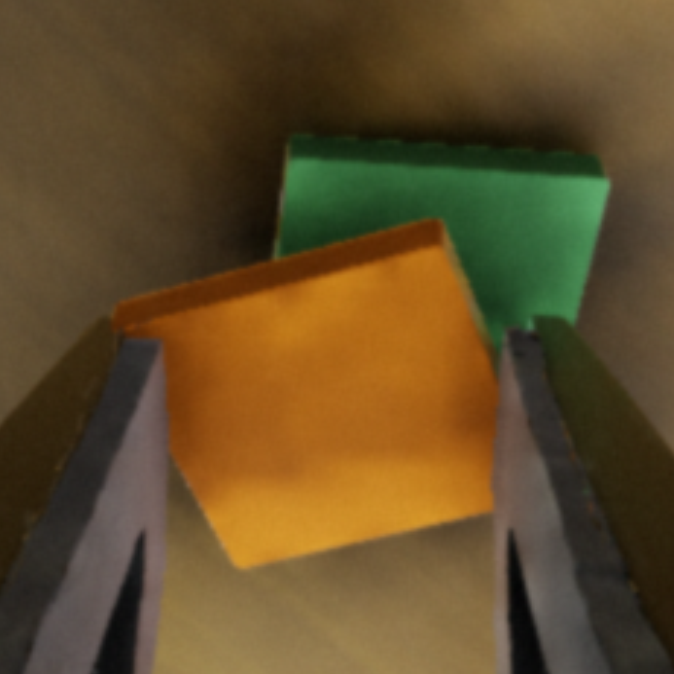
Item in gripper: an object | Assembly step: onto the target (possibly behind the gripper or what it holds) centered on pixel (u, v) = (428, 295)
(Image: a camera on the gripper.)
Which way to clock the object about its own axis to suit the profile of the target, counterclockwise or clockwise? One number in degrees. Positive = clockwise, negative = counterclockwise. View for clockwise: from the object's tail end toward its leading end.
+26.9

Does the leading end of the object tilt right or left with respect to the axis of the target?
right

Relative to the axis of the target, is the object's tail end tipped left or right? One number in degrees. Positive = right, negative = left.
-4.6

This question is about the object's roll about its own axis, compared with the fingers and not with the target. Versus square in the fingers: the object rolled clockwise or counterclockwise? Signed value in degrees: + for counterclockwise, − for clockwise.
+21.1

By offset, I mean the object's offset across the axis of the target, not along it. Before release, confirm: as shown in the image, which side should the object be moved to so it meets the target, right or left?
Right

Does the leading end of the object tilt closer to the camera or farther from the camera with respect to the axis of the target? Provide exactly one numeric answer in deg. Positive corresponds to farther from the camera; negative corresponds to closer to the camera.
+1.3

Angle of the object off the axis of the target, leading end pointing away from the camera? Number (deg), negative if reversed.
+1.3

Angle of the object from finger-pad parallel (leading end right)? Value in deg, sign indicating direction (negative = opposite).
+0.9

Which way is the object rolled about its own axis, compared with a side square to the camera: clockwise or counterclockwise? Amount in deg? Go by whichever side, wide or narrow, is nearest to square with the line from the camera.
22.9° counterclockwise

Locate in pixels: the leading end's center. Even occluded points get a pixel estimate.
(333, 384)

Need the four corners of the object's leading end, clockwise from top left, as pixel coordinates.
(111, 302), (440, 213), (543, 462), (241, 533)

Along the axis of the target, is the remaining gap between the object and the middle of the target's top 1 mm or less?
no

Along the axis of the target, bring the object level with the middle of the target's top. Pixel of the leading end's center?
(330, 304)
